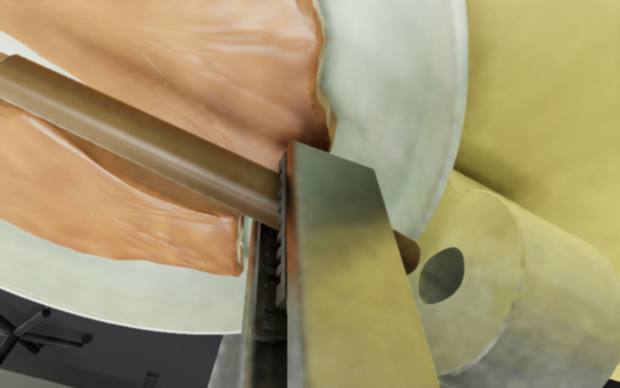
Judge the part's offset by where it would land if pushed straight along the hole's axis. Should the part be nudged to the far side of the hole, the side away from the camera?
Yes
